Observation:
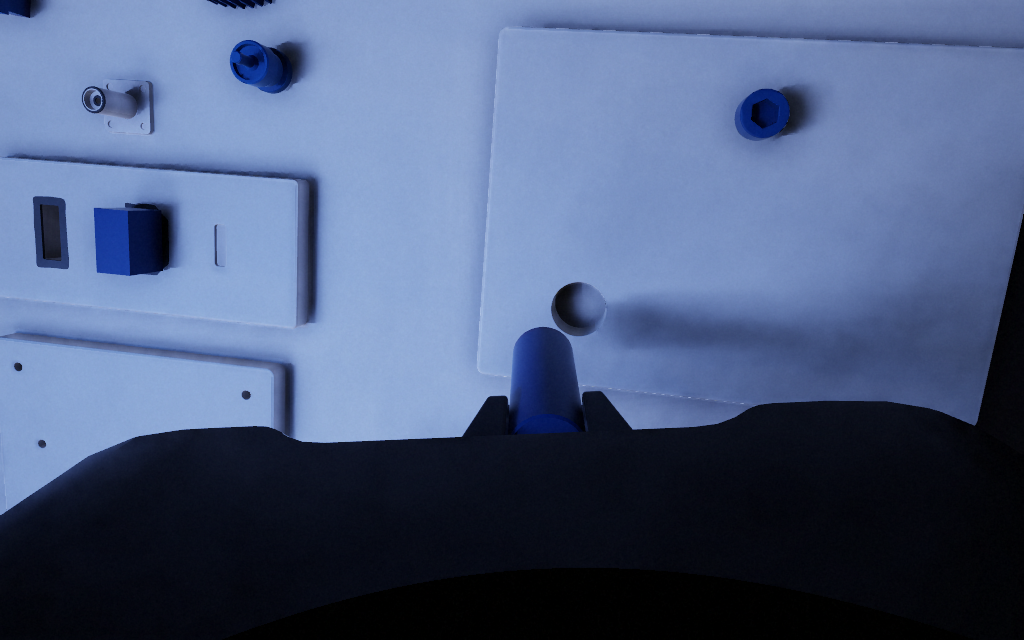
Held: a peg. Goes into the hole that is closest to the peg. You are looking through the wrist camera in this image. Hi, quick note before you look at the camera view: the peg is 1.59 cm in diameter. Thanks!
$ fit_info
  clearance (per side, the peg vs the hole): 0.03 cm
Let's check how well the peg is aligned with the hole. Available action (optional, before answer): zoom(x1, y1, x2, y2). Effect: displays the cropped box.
zoom(450, 210, 690, 450)
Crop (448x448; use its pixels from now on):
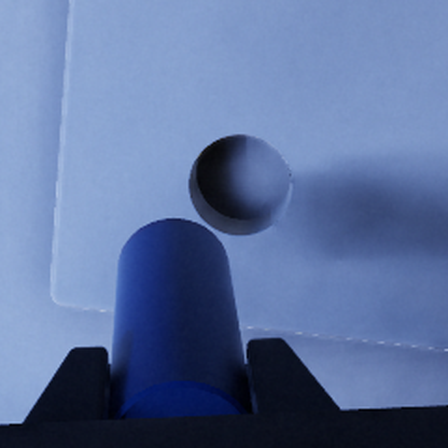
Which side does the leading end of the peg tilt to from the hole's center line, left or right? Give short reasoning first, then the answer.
Leading end at (173, 269)
30 mm back along its center line: (177, 366)
If it were straight, that would be at (148, 327)
The difference has a component of 29.4 px right
At about 8.43 px/mm, that's 29.4 / 8.43 = 3.5 mm
Its rear end leans asin(3.5 / 30) = 7° that way, so its leading end points left
=> left
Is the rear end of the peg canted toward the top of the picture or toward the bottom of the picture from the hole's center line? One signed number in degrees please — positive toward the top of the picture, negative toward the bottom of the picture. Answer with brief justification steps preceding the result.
Leading end at (173, 269)
30 mm back along its center line: (177, 366)
If it were straight, that would be at (148, 327)
The difference has a component of 39.5 px toward the bottom of the picture
At about 8.15 px/mm, that's 39.5 / 8.15 = 4.8 mm
Its rear end leans asin(4.8 / 30) = 9° that way, so its leading end points toward the top of the picture
=> -9
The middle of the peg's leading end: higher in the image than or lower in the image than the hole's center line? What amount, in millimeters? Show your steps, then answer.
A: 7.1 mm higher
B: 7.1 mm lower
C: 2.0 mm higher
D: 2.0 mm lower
Leading end at (173, 269), hole at (240, 185)
Gap along the axis ≈ 31.8 mm
Pushed straight in, it lands at (191, 226)
Its miss has a component of 41.8 px toward the bottom of the picture
Scale that way ≈ 5.9 px/mm
Offset = 41.8 / 5.9 = 7.1 mm
=> B
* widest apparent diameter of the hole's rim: 102 px
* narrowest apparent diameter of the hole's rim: 100 px
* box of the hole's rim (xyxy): [189, 135, 291, 234]
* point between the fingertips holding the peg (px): (167, 376)
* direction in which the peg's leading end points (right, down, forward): [0.03, -0.33, 0.94]
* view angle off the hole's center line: 10 deg
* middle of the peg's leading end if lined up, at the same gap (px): (230, 221)
